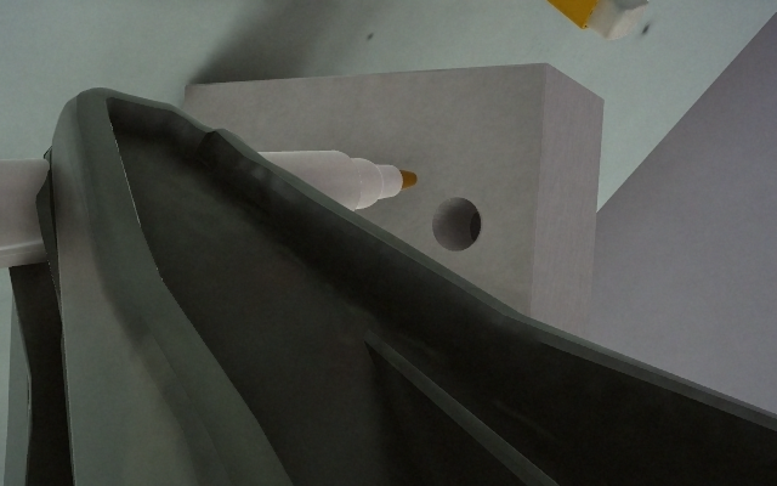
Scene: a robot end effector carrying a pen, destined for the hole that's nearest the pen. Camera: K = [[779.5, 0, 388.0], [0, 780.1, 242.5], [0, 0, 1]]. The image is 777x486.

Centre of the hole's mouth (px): (456, 224)
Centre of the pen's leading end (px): (412, 179)
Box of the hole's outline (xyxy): [432, 197, 481, 251]
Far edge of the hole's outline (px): (432, 220)
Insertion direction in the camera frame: [0.52, 0.03, 0.85]
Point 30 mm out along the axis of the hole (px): (355, 213)
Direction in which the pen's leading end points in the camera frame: [0.60, -0.11, 0.79]
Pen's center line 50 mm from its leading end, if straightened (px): (144, 126)
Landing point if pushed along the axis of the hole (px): (462, 188)

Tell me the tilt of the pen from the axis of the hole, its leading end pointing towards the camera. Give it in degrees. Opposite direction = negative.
4.7

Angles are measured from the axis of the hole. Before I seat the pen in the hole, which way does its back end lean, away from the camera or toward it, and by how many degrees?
Away from the camera, by 4.7 degrees.

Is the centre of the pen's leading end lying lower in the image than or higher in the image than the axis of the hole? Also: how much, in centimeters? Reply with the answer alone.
Higher, 0.59 cm

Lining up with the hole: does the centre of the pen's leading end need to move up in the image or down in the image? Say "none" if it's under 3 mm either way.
Down

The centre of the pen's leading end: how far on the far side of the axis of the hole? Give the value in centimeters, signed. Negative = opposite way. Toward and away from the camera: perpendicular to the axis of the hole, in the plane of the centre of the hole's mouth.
-0.02
